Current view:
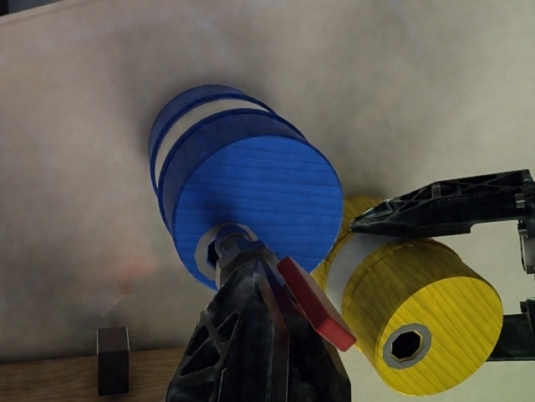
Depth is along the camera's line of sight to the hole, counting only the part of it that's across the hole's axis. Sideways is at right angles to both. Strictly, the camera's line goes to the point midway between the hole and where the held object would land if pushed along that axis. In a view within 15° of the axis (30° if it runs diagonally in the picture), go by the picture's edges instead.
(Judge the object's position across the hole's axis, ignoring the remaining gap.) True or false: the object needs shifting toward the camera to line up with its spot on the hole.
False

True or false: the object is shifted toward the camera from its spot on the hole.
True

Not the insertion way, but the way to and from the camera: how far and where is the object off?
6.3 mm too close to the camera

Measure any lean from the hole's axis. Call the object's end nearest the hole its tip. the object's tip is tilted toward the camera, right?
yes

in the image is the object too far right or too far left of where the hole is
too far right

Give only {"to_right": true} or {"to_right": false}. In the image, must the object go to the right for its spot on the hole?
{"to_right": false}

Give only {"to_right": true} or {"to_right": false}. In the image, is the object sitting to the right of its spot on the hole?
{"to_right": true}
